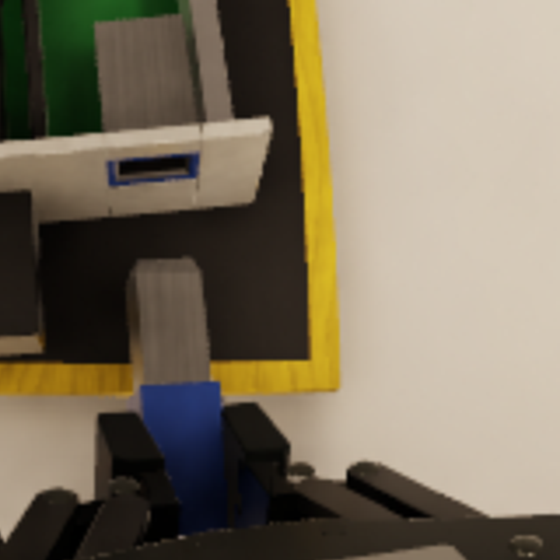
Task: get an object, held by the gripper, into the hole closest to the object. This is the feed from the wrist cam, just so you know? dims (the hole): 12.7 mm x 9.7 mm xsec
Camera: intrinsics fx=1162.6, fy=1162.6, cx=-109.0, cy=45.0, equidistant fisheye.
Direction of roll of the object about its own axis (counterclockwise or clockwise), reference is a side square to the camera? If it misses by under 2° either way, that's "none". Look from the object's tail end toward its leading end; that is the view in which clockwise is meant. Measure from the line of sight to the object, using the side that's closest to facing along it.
clockwise

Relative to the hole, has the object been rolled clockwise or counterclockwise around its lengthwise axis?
clockwise

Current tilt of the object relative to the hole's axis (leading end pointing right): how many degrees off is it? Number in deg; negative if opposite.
0

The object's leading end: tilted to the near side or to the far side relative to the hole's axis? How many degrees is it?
2° to the far side

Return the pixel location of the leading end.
(161, 264)

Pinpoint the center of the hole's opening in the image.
(153, 170)

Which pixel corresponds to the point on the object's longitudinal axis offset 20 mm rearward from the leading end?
(171, 373)

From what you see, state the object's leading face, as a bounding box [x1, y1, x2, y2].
[127, 256, 196, 272]

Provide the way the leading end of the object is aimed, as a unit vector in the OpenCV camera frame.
[-0.01, -0.87, 0.49]

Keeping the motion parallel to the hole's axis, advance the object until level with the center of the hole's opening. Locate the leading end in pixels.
(152, 173)

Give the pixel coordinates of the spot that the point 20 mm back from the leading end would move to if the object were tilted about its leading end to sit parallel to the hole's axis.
(170, 374)
